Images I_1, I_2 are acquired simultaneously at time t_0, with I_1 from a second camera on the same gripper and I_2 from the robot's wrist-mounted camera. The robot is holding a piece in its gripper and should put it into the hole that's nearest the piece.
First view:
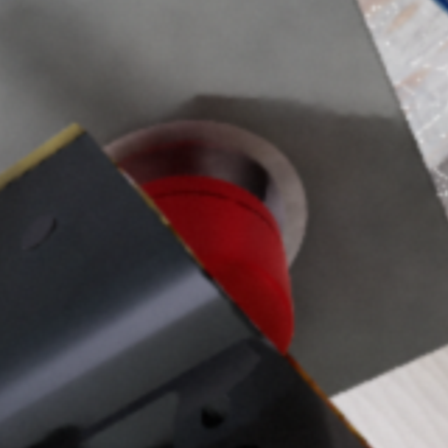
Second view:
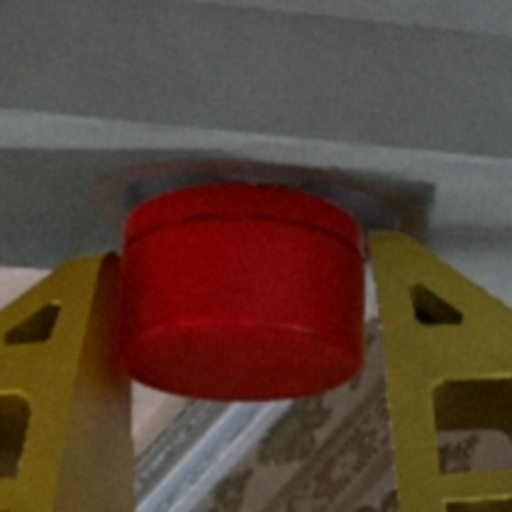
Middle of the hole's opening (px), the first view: (179,231)
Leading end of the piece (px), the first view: (189,248)
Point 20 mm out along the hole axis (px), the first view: (205,324)
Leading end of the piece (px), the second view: (242,238)
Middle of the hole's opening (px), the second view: (256,216)
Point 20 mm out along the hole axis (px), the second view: (243,378)
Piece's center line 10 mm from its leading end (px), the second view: (240,314)
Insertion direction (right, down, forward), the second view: [0.07, -0.96, 0.26]
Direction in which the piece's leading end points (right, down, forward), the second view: [0.00, -0.91, 0.42]
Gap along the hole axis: 2.8 mm
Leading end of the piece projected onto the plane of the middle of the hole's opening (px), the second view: (244,216)
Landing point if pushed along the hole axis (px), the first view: (185,236)

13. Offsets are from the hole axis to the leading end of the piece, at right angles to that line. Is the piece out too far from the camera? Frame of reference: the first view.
Yes

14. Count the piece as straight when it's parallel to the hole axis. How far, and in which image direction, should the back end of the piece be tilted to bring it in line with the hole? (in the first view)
10° to the right

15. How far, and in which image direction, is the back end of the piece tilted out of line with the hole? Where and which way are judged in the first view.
10° to the left
